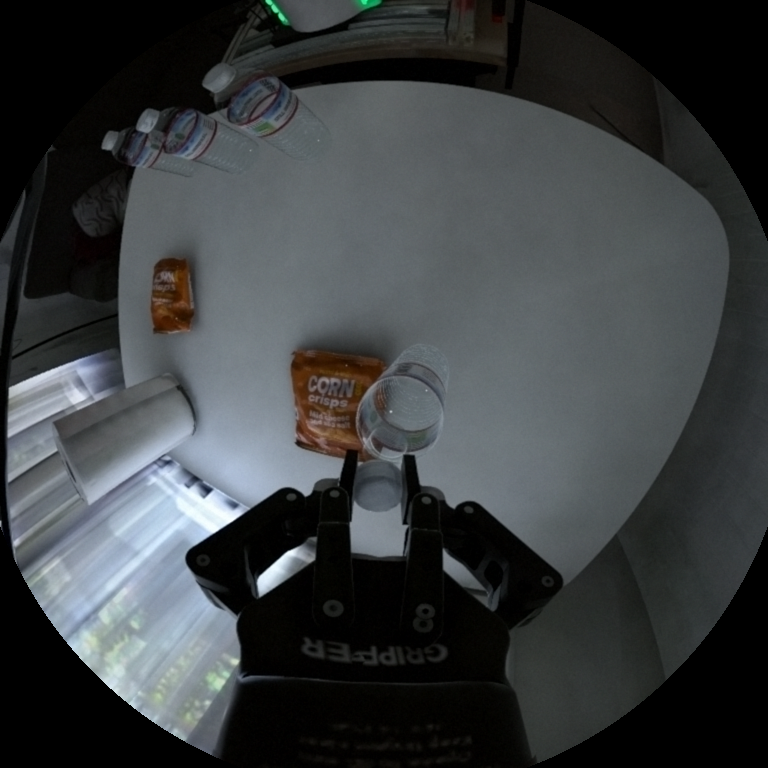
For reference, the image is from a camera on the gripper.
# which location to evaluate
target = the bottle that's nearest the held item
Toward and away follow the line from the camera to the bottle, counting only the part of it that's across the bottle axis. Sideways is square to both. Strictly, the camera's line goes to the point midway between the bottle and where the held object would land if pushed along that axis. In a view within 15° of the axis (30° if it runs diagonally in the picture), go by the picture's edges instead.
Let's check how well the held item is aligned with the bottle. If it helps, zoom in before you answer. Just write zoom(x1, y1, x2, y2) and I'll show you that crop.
zoom(320, 400, 460, 540)
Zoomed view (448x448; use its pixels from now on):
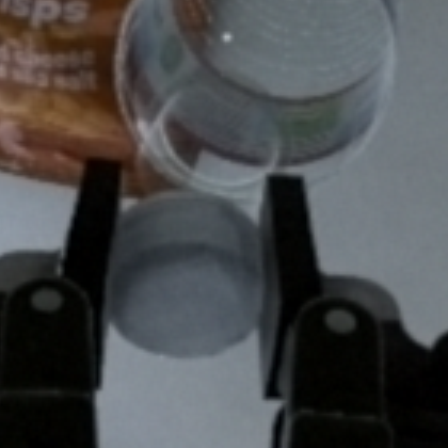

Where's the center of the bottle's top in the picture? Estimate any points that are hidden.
(217, 139)

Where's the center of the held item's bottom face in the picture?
(184, 253)

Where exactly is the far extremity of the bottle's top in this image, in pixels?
(192, 194)

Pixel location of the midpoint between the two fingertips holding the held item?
(189, 207)

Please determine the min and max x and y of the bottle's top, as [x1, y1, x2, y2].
[145, 72, 292, 202]

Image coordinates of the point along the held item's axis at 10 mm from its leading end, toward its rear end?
(184, 289)

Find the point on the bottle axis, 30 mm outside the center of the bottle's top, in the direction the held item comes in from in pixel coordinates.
(174, 227)

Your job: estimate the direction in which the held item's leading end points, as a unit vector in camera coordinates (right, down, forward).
[-0.02, -0.33, 0.94]

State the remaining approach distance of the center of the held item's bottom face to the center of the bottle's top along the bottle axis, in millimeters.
23.4 mm

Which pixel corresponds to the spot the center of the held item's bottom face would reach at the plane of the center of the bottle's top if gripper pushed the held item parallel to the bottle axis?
(215, 185)

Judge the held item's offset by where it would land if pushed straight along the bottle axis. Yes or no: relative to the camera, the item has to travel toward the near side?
Yes

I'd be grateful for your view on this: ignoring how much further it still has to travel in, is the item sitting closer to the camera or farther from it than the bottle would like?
farther

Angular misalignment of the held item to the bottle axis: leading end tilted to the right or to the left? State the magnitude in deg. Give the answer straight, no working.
15° left

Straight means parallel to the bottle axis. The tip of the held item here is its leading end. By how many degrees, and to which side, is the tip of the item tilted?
15° to the left

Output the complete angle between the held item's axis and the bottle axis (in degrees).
16
